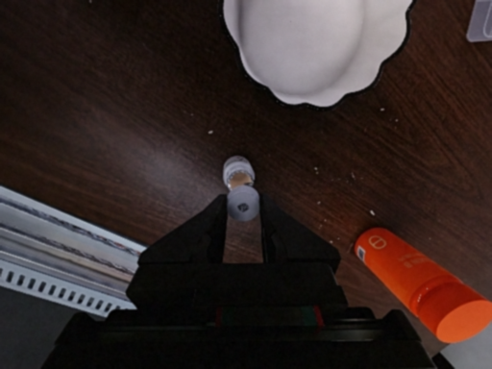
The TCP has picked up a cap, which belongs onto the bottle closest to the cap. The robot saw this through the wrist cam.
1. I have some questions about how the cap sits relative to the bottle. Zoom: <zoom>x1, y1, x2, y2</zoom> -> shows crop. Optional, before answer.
<zoom>180, 150, 280, 250</zoom>
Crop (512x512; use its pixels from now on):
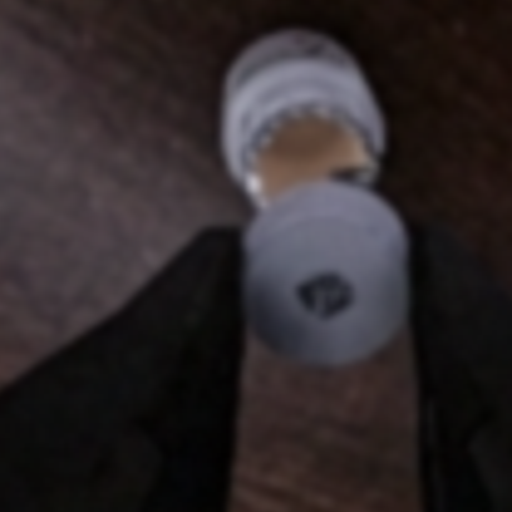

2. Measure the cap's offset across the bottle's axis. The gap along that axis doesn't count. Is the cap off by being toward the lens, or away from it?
Away from the lens, 10.0 mm.

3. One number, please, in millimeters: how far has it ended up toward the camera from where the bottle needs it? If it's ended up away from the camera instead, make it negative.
-10.0 mm

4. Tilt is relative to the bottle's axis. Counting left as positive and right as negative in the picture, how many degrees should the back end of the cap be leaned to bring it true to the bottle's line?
-6°

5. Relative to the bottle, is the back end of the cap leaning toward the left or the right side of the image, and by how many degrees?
Toward the left side, 6 degrees
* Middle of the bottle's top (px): (311, 171)
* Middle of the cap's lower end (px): (326, 255)
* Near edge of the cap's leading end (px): (309, 181)
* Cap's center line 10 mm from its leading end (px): (326, 288)
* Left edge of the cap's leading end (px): (245, 269)
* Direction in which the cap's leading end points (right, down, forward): [0.00, -0.40, 0.92]
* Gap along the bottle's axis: 1.20 cm
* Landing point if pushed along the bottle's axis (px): (320, 226)
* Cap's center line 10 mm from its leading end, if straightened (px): (332, 284)
